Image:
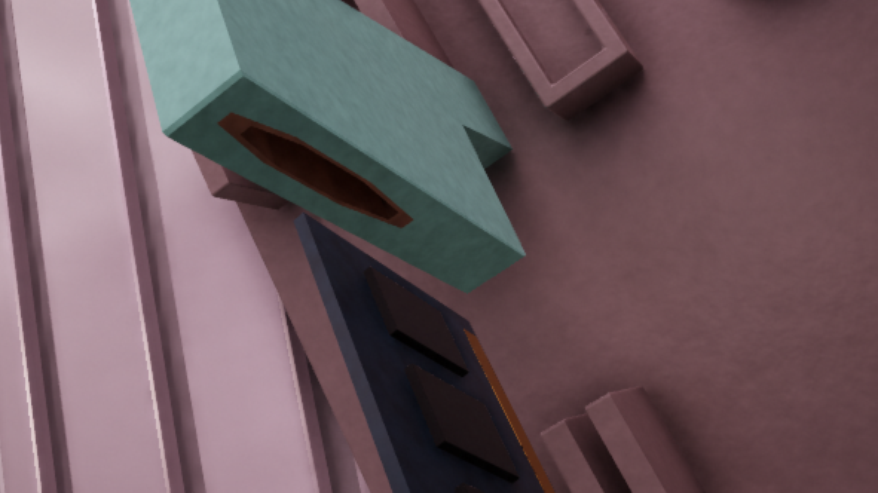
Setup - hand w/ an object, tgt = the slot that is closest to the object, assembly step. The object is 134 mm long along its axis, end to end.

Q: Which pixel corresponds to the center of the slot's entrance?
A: [326, 177]

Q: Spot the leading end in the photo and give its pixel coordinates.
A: [388, 274]

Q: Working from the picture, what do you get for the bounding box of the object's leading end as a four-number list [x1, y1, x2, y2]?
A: [293, 212, 468, 326]

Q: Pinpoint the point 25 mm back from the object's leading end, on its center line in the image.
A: [474, 463]

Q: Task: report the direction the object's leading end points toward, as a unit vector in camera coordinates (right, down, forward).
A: [-0.34, -0.62, 0.71]

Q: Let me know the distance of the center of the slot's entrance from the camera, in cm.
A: 12.5 cm

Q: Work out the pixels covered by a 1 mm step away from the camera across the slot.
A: 4.7

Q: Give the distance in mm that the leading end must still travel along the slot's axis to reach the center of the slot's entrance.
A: 20 mm

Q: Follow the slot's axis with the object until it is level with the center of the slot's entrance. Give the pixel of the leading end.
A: [336, 138]

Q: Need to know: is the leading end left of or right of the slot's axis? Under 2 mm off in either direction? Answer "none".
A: right

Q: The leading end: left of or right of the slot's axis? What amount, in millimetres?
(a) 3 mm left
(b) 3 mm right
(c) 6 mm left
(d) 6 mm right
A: b

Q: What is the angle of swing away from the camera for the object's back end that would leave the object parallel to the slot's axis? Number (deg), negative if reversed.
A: 10.8

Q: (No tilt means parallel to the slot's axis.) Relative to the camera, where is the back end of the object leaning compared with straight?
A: Toward the camera

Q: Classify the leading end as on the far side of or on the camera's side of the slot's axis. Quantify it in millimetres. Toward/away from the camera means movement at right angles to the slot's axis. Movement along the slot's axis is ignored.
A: camera's side, 7 mm
